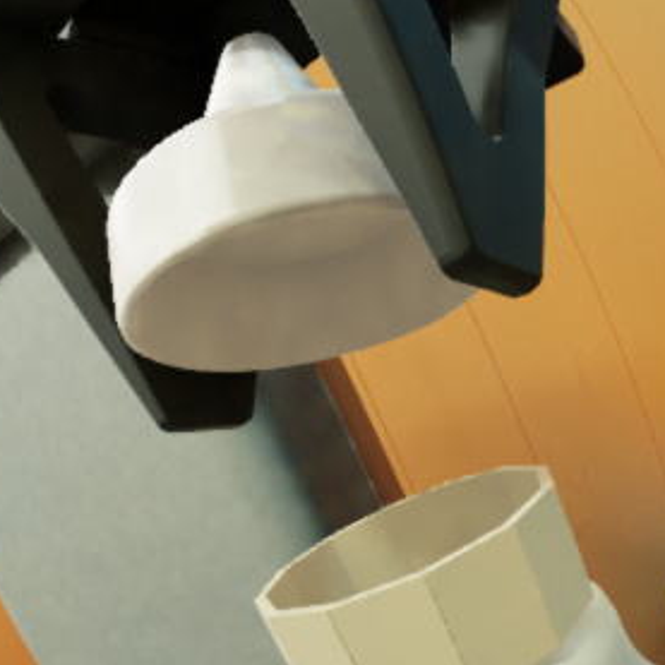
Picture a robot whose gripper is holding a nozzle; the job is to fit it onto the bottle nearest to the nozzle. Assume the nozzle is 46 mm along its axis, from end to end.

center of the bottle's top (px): (401, 532)
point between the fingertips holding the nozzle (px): (324, 369)
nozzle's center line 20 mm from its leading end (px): (285, 172)
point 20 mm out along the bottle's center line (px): (329, 379)
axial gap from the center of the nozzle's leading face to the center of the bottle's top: 0.0282 m
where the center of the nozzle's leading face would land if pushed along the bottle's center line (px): (411, 529)
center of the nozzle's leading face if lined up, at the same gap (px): (299, 316)
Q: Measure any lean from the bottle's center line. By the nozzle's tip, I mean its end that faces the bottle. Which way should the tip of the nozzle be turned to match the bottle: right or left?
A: Right
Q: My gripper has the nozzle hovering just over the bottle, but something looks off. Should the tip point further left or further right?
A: Further right.
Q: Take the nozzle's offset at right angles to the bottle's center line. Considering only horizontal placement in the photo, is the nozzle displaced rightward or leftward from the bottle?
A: It's displaced rightward.
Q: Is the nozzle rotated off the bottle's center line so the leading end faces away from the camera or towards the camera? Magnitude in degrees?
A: 17° towards
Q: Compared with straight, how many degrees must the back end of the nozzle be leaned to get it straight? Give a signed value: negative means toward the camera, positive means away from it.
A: -17°
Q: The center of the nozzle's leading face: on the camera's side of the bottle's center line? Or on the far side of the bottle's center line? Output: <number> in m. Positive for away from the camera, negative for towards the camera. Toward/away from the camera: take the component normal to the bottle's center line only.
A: -0.0009
